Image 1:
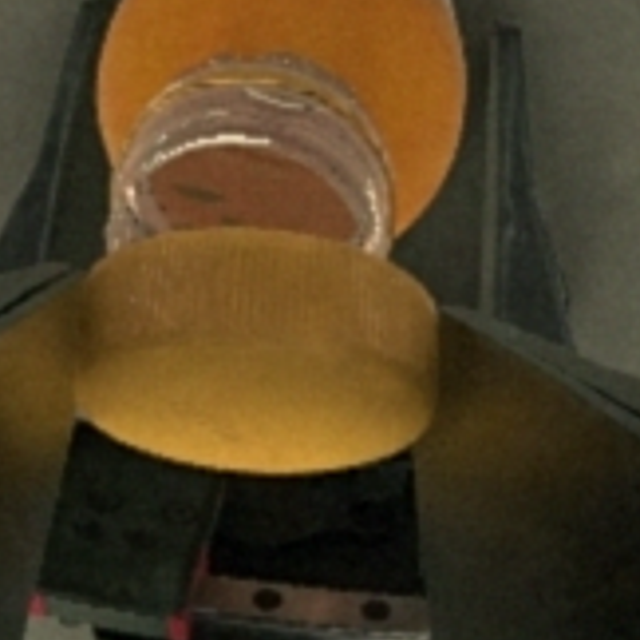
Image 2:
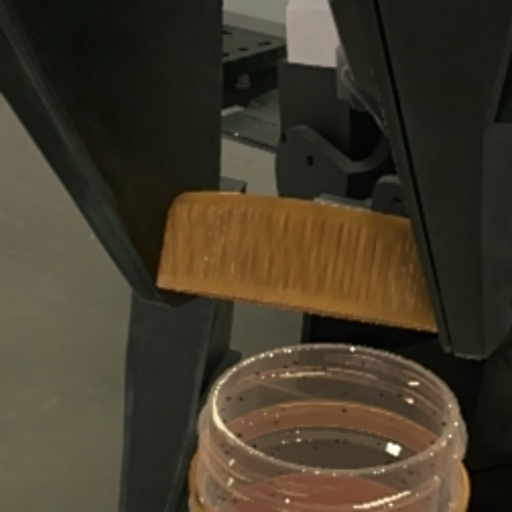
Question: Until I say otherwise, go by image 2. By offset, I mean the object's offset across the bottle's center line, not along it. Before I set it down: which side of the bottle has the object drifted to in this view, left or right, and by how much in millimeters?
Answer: Left, 3.7 millimeters
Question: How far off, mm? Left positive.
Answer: 3.7 mm
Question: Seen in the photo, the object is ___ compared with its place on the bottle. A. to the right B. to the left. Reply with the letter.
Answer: B
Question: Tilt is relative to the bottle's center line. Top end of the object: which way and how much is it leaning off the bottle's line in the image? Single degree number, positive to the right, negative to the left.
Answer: 6°
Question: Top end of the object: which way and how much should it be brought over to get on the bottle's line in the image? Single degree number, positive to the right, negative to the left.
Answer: -6°
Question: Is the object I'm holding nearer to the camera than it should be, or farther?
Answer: It's farther than it should be.
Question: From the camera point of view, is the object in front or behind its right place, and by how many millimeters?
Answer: Behind, 0.9 mm
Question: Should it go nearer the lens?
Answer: Yes
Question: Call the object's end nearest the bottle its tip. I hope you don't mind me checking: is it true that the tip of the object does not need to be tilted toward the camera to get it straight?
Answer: Yes
